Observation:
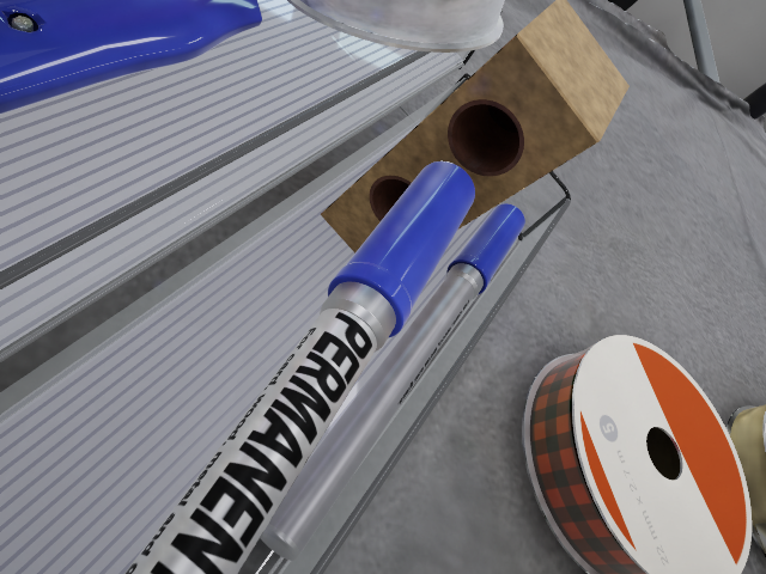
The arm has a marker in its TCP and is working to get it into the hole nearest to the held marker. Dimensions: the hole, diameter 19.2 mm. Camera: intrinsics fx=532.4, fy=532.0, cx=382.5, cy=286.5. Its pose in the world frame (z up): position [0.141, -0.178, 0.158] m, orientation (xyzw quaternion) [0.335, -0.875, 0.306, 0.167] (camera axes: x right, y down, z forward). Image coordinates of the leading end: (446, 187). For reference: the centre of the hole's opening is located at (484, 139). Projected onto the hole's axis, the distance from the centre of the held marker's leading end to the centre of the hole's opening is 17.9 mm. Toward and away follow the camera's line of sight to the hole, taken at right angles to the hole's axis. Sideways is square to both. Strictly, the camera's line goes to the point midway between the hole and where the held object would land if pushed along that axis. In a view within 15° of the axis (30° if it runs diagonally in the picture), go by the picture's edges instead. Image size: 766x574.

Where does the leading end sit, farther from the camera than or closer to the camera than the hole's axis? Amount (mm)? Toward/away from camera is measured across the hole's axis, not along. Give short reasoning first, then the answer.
Leading end at (446, 187), hole at (484, 139)
Gap along the axis ≈ 17.9 mm
Pushed straight in, it lands at (472, 157)
Its miss has a component of 21.2 px farther from the camera
Scale that way ≈ 3.23 px/mm
Offset = 21.2 / 3.23 = 6.6 mm
Answer: 6.6 mm farther
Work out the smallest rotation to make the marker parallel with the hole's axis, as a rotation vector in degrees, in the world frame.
[0, 0, -4]
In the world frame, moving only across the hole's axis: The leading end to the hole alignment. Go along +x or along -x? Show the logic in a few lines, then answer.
Move right ≈ -0.8 mm, along [-1.00, 0.00, 0.07]
Move farther from the camera ≈ -6.6 mm, along [-0.07, 0.00, -1.00]
x: -0.8 × -1.0 + -6.6 × -0.07 = 1.3 mm
Answer: +x
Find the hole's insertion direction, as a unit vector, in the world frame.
[0.00, -1.00, 0.00]
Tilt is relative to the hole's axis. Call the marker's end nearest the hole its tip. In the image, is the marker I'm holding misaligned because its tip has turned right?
No
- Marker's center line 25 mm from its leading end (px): (408, 244)
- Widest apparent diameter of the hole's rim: 71 px
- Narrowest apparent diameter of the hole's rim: 64 px
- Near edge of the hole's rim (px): (506, 114)
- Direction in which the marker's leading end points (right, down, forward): [0.43, -0.64, 0.64]
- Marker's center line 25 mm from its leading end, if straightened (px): (402, 238)
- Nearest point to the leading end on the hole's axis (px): (458, 169)
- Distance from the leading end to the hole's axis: 6.6 mm
